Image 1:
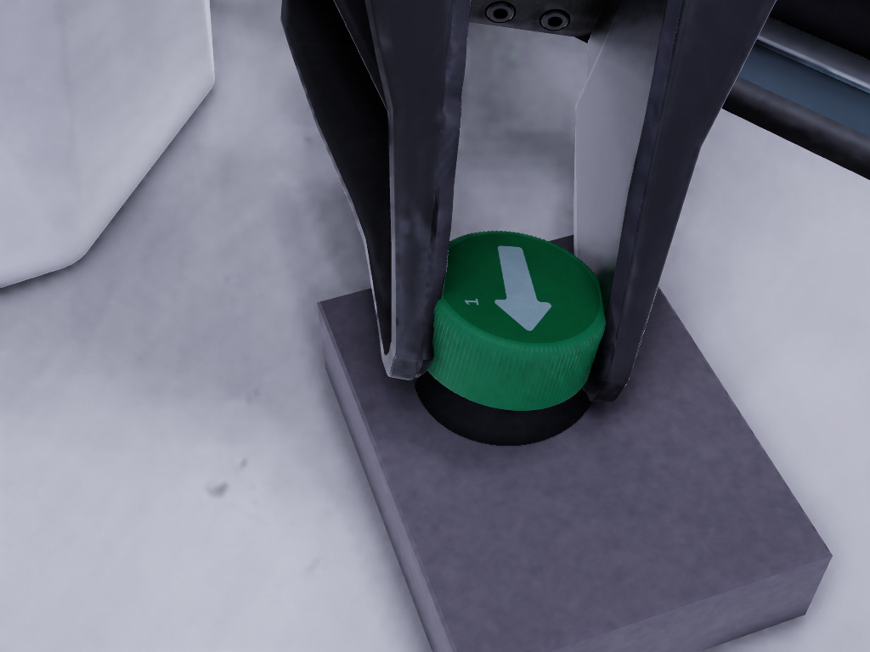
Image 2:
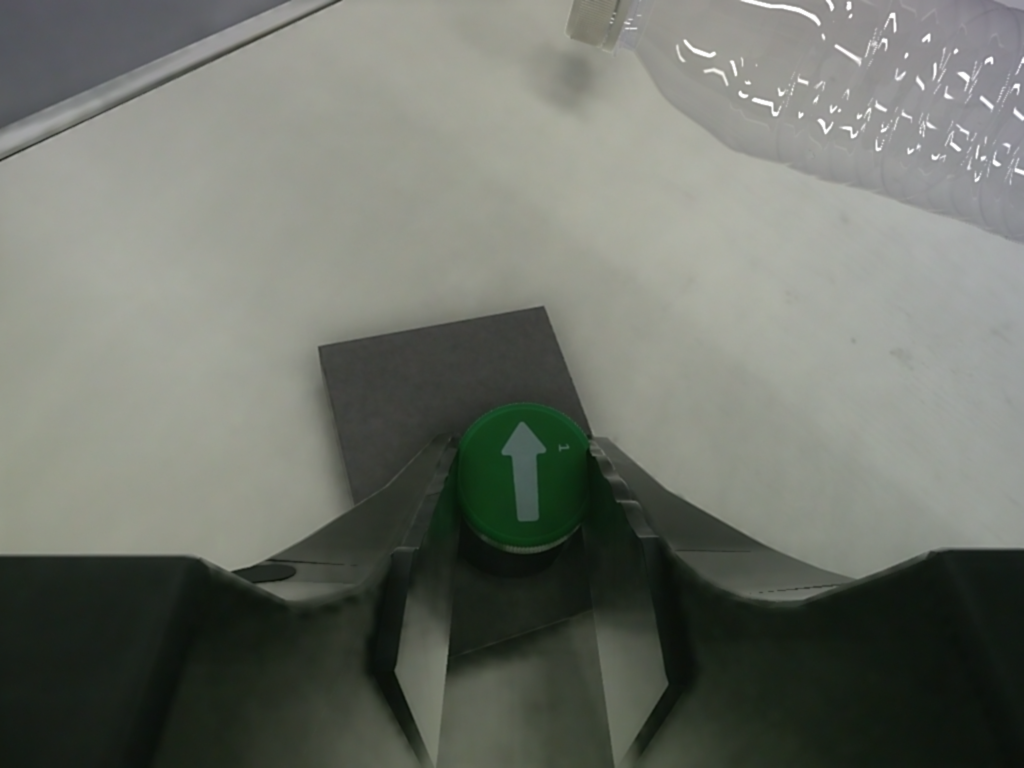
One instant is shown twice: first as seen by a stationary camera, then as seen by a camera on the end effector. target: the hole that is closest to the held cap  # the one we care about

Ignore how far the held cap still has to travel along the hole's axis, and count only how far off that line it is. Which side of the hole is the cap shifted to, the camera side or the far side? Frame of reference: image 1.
The camera side, 2.8 mm.
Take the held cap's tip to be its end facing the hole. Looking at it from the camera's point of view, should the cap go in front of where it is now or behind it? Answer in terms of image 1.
behind
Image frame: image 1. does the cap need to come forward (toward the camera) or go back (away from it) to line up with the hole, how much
back, 2.8 mm
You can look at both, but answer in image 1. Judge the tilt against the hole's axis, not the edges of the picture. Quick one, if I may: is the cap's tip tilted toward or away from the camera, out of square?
Toward
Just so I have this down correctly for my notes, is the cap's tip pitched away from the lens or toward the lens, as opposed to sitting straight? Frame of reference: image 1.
Toward
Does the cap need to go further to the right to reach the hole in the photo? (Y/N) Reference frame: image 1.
Y
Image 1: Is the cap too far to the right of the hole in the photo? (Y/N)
N
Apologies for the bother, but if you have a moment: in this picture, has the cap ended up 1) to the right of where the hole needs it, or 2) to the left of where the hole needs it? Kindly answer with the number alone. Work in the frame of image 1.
2
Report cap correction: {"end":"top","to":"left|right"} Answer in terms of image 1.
{"end":"top","to":"left"}
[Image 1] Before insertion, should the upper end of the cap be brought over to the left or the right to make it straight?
left
